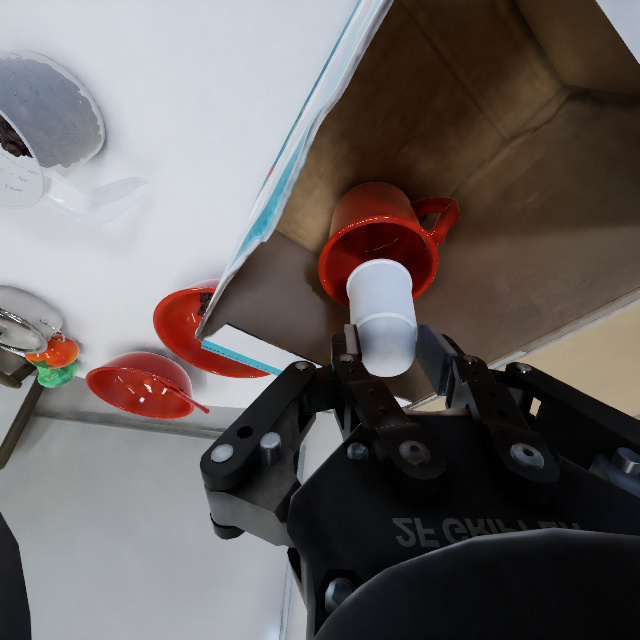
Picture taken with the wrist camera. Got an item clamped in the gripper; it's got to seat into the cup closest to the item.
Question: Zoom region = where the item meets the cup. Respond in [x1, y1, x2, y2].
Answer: [230, 140, 480, 390]
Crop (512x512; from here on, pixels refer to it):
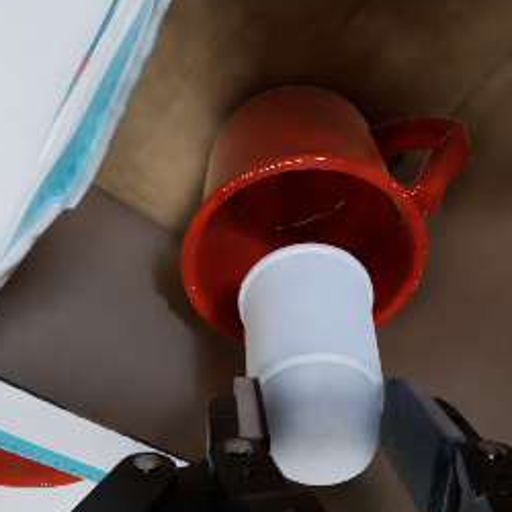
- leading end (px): (304, 298)
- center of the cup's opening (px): (300, 270)
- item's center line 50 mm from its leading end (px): (314, 399)
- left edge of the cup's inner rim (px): (192, 283)
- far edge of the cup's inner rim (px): (308, 347)
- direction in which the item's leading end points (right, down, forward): [0.08, -0.67, 0.74]
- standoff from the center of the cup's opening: 20.1 mm
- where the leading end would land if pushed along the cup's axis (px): (300, 263)

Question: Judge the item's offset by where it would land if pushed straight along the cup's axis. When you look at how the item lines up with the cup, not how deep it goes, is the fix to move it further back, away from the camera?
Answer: Yes

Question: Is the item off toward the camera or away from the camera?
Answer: toward the camera

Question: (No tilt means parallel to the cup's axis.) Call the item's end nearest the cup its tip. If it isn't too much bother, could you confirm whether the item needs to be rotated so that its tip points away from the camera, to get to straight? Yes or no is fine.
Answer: No

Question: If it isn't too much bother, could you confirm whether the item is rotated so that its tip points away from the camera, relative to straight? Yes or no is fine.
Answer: Yes
